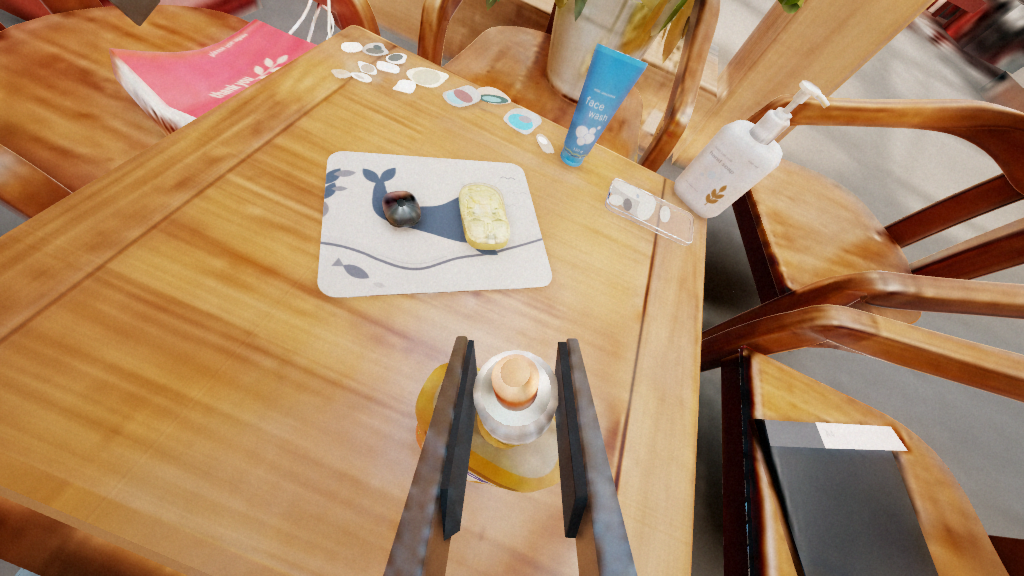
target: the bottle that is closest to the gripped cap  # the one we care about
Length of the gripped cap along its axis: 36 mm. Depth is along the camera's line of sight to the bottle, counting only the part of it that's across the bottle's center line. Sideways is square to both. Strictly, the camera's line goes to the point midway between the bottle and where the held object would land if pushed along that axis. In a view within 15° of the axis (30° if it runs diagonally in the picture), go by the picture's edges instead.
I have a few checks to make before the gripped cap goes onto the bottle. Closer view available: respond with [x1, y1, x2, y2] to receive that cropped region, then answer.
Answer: [470, 320, 610, 460]
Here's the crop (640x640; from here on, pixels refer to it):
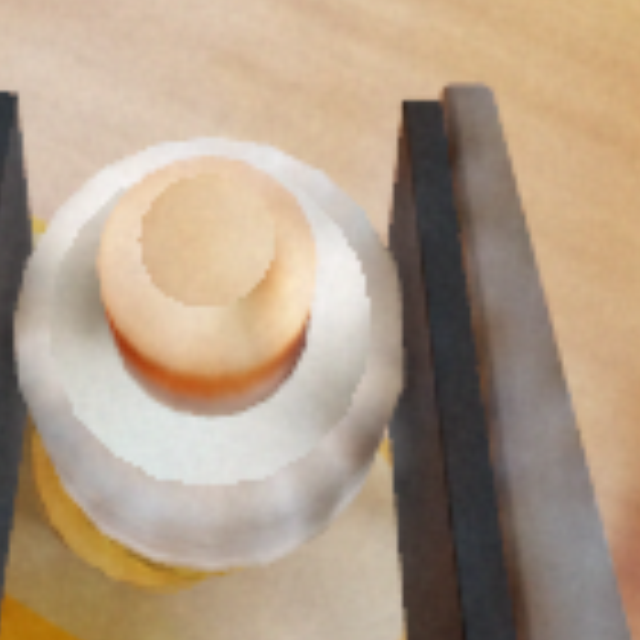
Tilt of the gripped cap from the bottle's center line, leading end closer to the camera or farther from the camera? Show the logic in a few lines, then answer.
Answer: Leading end at (212, 379)
30 mm back along its center line: (208, 268)
If it were straight, that would be at (321, 309)
The difference has a component of 72.4 px closer to the camera
At about 13.17 px/mm, that's 72.4 / 13.17 = 5.5 mm
Its tail end leans asin(5.5 / 30) = 11° that way, so its leading end points farther from the camera
=> Farther
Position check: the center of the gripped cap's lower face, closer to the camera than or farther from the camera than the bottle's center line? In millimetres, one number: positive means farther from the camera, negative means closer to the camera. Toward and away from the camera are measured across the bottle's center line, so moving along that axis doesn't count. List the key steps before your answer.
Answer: Leading end at (212, 379), bottle at (196, 424)
Gap along the axis ≈ 5.4 mm
Pushed straight on, it lands at (197, 389)
Its miss has a component of 17.1 px farther from the camera
Scale that way ≈ 10.73 px/mm
Offset = 17.1 / 10.73 = 1.6 mm
=> 1.6
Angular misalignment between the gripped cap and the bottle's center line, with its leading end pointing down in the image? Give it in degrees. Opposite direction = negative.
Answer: 12
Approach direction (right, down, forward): [-0.25, 0.46, 0.85]
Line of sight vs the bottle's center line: 16°
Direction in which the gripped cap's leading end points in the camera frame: [0.02, 0.55, 0.83]
